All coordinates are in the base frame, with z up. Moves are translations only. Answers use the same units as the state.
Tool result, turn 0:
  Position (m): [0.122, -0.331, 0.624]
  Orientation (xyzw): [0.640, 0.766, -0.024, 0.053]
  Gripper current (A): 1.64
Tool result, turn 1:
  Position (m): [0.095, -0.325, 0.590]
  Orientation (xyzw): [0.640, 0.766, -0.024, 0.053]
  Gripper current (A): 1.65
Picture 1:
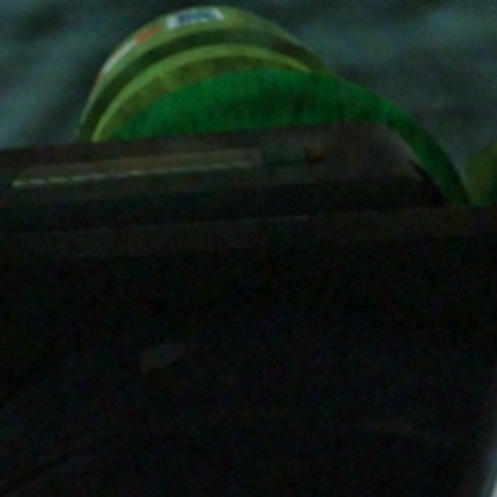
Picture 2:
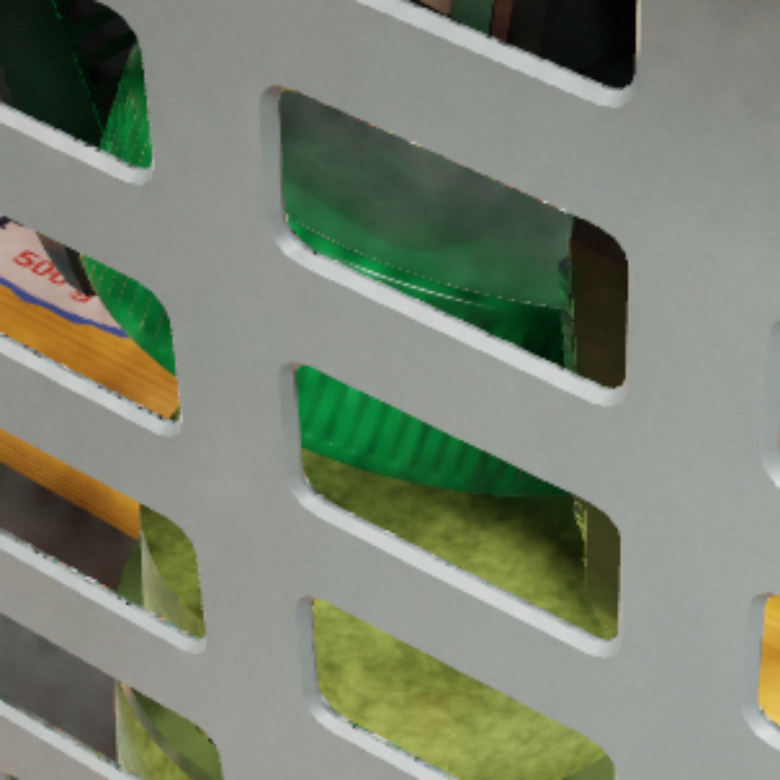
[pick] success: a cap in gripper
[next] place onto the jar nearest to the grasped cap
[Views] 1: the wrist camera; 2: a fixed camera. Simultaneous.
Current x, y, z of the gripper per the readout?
[0.095, -0.325, 0.590]
